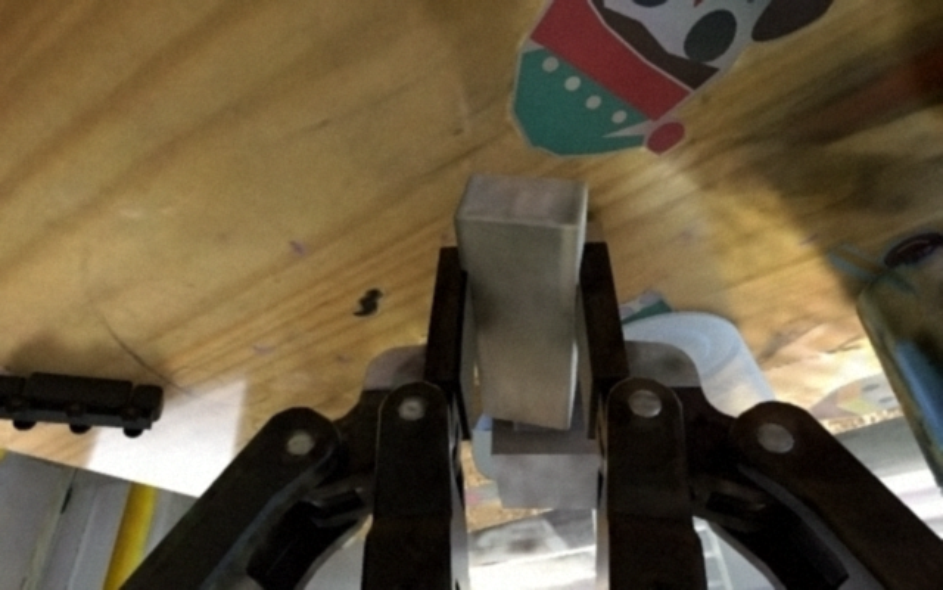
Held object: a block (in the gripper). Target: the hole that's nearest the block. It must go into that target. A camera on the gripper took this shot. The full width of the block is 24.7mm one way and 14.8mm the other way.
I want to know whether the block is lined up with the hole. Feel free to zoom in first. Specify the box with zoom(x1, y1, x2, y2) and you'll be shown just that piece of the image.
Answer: zoom(360, 150, 720, 510)
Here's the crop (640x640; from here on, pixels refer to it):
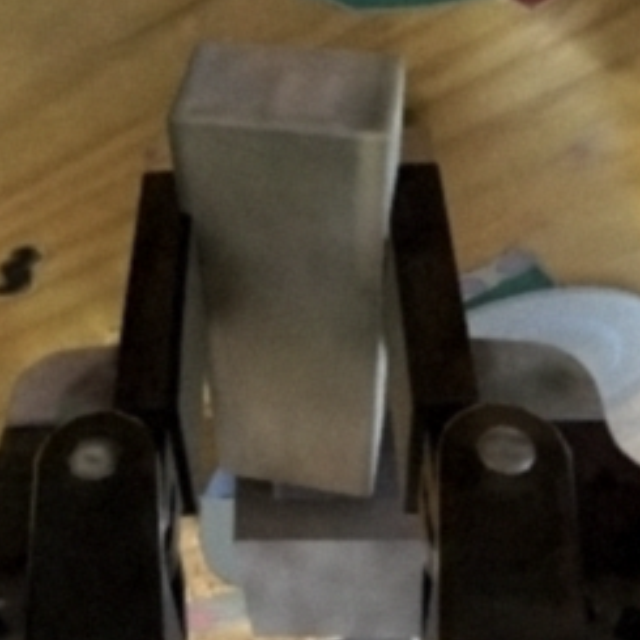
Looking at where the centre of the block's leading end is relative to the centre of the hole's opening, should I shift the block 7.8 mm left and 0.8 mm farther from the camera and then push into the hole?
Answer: No. That move goes the wrong way. Tilt the block's tail end 6° closer to the camera, pivoting on its leading end. Turn it 11° counterclockwise, as seen from its tail end. Shift the block 7.8 mm right and 0.8 mm farther from the camera. Then guide it straight in.
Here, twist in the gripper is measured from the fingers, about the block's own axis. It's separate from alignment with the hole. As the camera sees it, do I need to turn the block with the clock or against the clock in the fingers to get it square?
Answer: against
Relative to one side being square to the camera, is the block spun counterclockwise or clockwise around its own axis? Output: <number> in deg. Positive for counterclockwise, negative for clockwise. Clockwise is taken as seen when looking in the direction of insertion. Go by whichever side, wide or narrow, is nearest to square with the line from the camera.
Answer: -12
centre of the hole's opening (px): (349, 454)
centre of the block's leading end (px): (302, 447)
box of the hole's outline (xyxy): [272, 410, 431, 499]
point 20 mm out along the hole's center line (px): (351, 396)
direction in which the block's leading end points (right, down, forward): [0.10, 0.67, 0.74]
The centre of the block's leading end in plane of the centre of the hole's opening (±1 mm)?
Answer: no
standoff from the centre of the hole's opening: 4.1 mm
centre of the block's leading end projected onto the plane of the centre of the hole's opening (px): (303, 458)
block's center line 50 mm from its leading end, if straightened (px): (293, 270)
